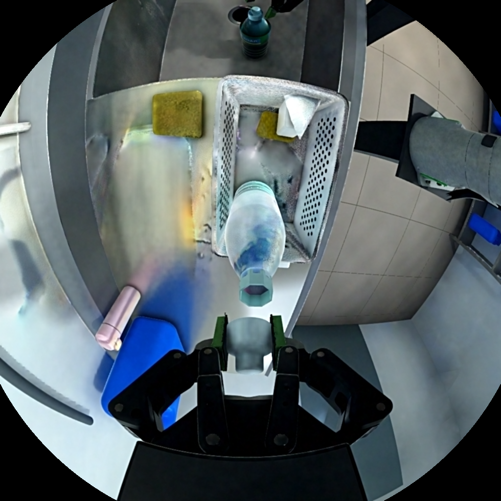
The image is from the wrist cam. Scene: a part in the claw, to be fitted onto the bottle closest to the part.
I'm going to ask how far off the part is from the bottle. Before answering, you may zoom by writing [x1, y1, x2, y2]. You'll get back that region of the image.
[180, 220, 340, 380]
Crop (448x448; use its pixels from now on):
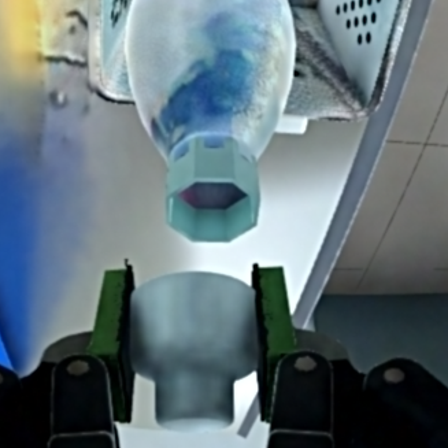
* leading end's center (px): x=194, y=299
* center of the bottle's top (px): x=212, y=212
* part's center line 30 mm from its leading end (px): x=194, y=403
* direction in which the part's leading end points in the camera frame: [-0.01, -0.66, 0.75]
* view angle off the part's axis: 63°
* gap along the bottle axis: 24.8 mm
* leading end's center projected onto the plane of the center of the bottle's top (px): x=195, y=232
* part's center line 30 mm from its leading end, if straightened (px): x=192, y=397
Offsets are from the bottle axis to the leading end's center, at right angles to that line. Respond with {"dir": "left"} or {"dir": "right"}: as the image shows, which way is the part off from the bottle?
{"dir": "left"}
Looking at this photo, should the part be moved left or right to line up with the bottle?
It should be moved right.
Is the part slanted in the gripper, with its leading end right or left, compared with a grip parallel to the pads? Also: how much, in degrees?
0°
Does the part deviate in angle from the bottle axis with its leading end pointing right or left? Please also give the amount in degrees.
left, 1°
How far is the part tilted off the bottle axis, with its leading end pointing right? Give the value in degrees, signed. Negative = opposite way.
-1
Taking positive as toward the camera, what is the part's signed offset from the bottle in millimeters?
-8.9 mm
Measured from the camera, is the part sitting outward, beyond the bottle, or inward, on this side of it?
Outward
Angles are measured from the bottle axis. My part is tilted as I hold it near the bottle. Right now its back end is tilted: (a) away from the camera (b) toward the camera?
a
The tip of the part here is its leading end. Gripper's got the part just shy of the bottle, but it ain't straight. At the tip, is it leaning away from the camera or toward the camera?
Toward
